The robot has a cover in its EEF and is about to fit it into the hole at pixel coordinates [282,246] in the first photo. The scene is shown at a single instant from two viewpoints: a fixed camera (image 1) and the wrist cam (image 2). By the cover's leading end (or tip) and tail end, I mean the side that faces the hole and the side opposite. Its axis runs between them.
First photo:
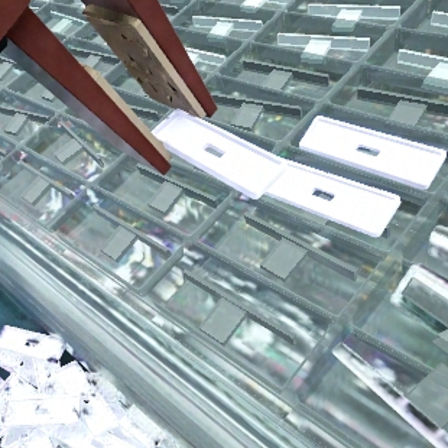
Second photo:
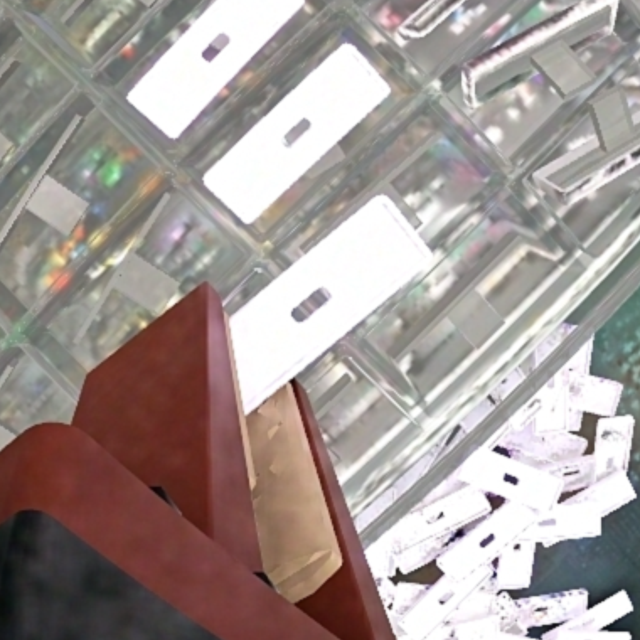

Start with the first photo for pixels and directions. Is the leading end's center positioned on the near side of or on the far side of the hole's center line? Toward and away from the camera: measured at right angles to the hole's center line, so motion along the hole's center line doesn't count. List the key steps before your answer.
Leading end at [214, 154], hole at [282, 246]
Gap along the axis ≈ 24.5 mm
Pushed straight in, it lands at [223, 213]
Its miss has a component of 36.3 px to the far side
Scale that way ≈ 2.77 px/mm
Offset = 36.3 / 2.77 = 13.1 mm
Final answer: Far side
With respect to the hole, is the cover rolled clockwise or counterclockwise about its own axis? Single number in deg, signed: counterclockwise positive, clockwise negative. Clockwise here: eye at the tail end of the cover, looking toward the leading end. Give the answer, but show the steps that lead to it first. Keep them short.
Across its leading end, its midline runs from [198, 168] to [229, 140]
Matched to the hole, that would run from [200, 169] to [228, 139]
So it's rolled about 5° clockwise
Final answer: -5
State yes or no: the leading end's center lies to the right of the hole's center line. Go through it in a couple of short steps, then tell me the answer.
Leading end at [214, 154], hole at [282, 246]
Gap along the axis ≈ 24.5 mm
Pushed straight in, it lands at [223, 213]
Its miss has a component of 56.6 px left
Scale that way ≈ 3.77 px/mm
Offset = 56.6 / 3.77 = 15.0 mm
Final answer: No
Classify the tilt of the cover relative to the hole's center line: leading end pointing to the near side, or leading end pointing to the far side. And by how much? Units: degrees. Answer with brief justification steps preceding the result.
If it were straight, the cover would be seen about 47° from end-on
It's seen about 42° from end-on
Its tail end leans 47 - 42 = 5° to the near side, so its leading end points to the far side
Final answer: Far side, 5 degrees
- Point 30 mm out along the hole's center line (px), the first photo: [281, 168]
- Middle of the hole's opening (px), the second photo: [391, 215]
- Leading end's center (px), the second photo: [310, 304]
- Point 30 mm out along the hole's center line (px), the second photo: [421, 212]
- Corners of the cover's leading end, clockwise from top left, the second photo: [187, 352], [379, 192], [430, 256], [241, 413]
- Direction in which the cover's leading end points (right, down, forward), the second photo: [-0.08, -0.16, 0.98]
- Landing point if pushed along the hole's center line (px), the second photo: [307, 288]
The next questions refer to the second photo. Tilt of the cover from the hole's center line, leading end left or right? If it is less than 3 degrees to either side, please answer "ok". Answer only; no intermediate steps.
Left
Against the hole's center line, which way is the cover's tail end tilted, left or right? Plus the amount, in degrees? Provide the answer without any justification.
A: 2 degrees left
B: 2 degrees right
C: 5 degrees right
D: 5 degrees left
C
